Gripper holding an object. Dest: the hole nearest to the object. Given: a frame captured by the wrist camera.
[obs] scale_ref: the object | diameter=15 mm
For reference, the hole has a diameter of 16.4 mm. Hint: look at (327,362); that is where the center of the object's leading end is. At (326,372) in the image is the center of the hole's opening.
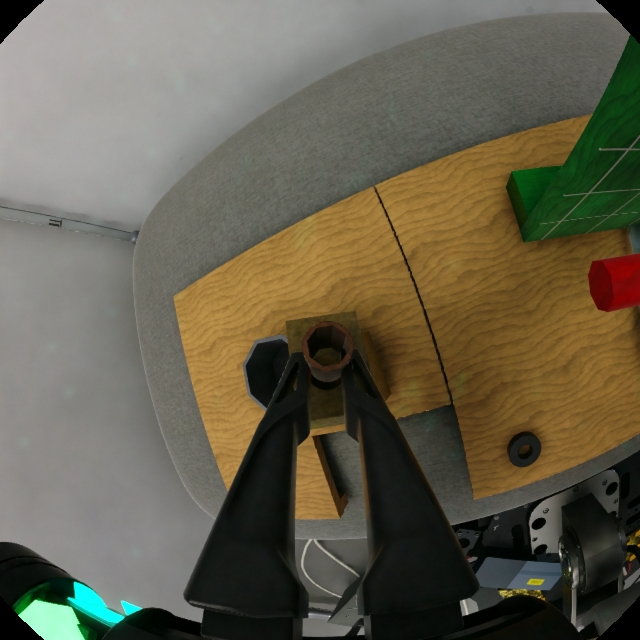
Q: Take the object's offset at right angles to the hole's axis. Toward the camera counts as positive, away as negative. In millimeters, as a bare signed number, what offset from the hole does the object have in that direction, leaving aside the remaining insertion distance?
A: 1.9

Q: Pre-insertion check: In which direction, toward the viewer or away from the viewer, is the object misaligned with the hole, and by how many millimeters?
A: Toward the viewer, 1.9 mm

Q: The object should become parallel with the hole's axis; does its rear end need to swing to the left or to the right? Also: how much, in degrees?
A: 0°

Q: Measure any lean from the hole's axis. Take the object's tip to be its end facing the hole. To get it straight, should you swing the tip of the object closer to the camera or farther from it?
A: closer

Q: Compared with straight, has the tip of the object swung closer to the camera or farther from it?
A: farther

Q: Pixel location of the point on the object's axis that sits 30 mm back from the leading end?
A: (328,345)

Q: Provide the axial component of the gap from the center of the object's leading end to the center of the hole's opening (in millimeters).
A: 16.4 mm

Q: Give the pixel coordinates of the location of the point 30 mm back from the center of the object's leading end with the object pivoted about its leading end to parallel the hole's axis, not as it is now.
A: (328,325)

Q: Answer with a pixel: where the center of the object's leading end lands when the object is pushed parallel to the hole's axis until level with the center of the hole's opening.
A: (327,376)

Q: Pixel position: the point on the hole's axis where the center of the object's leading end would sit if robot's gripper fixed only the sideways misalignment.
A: (326,358)
